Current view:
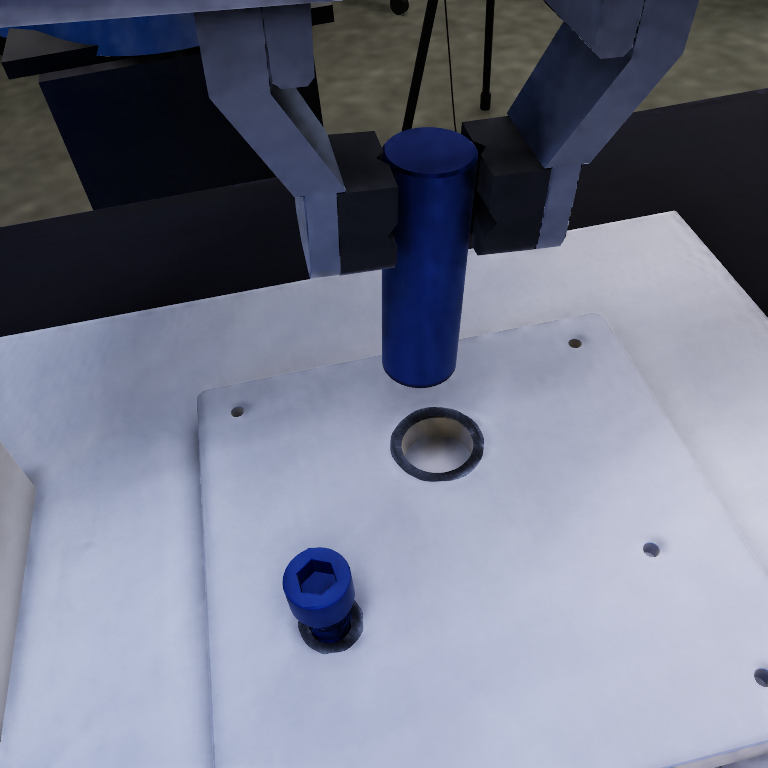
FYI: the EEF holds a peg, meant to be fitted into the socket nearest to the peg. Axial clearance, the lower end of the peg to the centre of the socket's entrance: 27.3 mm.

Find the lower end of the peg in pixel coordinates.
(419, 362)
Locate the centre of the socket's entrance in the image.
(437, 443)
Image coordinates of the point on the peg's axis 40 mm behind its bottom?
(427, 198)
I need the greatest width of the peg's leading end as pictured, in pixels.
74 px
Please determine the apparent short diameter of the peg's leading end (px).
53 px
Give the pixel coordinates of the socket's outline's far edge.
(435, 415)
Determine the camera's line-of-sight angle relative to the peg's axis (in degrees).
44.4°
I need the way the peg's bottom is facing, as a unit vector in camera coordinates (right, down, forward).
[0.00, 0.68, 0.74]
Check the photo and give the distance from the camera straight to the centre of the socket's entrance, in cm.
17.4 cm
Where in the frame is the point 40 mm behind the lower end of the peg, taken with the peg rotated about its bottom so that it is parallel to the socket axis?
(411, 200)
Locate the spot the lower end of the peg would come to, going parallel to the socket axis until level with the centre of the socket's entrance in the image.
(422, 441)
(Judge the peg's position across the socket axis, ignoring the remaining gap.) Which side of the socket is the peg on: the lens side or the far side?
the far side
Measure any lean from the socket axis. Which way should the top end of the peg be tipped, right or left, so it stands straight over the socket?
It should be tipped left.
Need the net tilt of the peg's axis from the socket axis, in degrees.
3.9°
